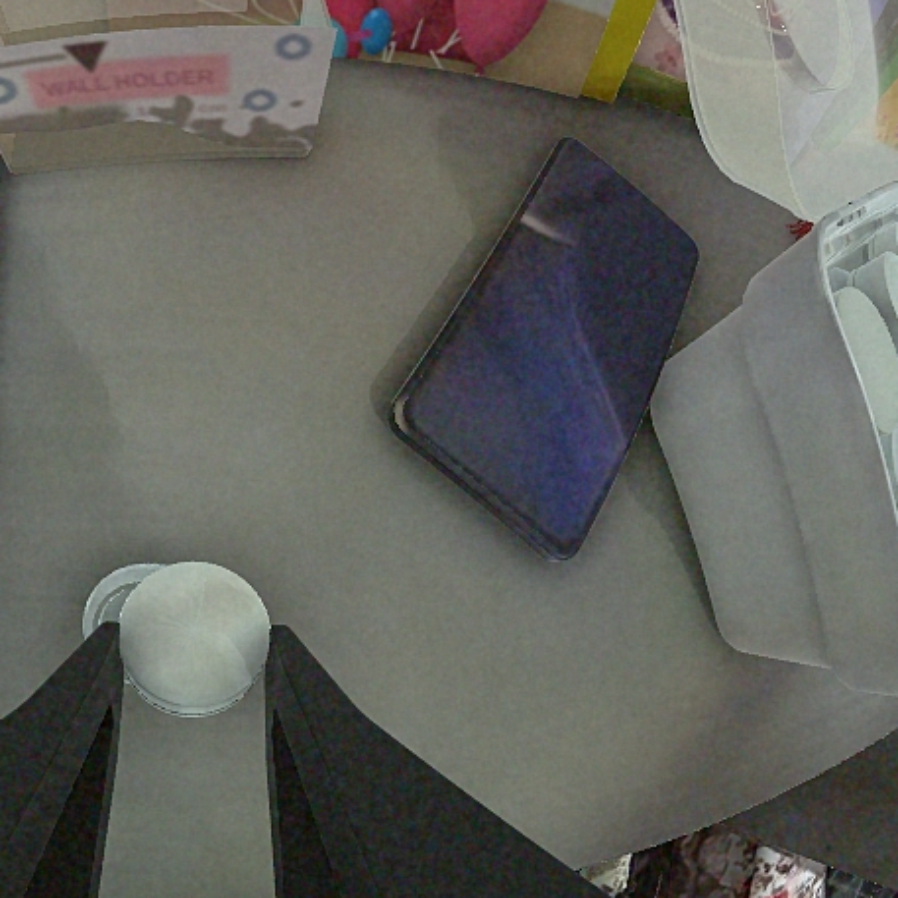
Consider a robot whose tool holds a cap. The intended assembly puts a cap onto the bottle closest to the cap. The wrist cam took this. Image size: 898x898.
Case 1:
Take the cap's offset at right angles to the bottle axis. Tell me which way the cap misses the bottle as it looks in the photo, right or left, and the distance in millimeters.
Right, 11.7 millimeters
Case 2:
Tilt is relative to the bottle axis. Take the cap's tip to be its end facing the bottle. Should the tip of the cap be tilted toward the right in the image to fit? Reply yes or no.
yes
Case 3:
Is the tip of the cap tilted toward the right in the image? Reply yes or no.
no
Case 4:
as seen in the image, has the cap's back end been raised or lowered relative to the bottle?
it's been raised.
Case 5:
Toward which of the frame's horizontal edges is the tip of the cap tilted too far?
Toward the bottom edge
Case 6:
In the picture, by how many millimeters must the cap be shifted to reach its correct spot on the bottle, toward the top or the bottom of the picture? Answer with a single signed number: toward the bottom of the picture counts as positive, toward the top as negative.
-1.7 mm
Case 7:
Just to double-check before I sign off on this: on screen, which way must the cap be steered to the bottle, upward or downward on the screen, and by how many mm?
Upward, 1.7 mm
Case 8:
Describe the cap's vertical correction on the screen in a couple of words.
Move it up
